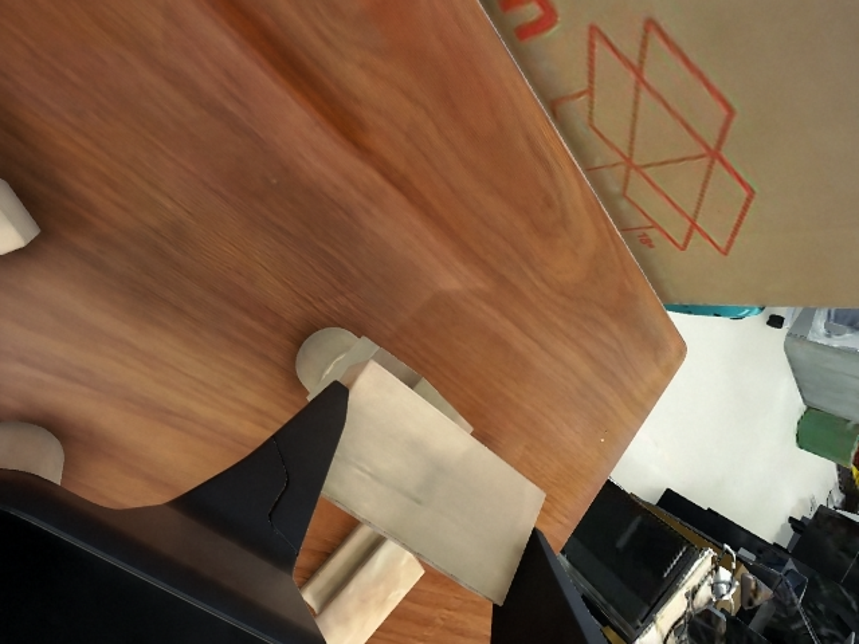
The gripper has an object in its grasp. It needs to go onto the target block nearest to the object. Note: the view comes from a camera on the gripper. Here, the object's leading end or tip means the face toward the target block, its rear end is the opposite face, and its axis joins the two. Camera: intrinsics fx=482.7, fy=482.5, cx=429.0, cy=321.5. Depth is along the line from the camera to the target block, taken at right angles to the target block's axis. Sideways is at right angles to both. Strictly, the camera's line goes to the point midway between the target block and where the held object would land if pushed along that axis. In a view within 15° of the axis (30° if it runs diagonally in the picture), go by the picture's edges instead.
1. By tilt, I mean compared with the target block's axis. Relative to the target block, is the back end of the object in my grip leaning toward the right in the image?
Yes

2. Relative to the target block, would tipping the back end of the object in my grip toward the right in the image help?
No
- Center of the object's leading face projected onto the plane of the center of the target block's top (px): (383, 450)
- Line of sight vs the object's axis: 28.1 degrees
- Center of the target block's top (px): (417, 443)
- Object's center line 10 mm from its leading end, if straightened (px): (430, 502)

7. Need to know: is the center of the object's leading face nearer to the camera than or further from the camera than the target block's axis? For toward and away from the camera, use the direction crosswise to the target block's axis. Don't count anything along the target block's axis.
Nearer

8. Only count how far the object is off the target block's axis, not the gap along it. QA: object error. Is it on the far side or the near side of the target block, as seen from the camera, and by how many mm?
Near side, 7.7 mm

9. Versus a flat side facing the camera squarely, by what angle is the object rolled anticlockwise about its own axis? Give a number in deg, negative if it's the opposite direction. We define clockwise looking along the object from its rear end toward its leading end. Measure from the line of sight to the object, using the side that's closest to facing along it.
-19.2
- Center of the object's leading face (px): (410, 479)
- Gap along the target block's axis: 15.5 mm

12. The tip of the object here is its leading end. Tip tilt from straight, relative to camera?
20.6° away from the camera.

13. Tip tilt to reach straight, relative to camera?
20.6° toward the camera.
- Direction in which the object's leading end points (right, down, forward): [-0.49, 0.18, 0.85]
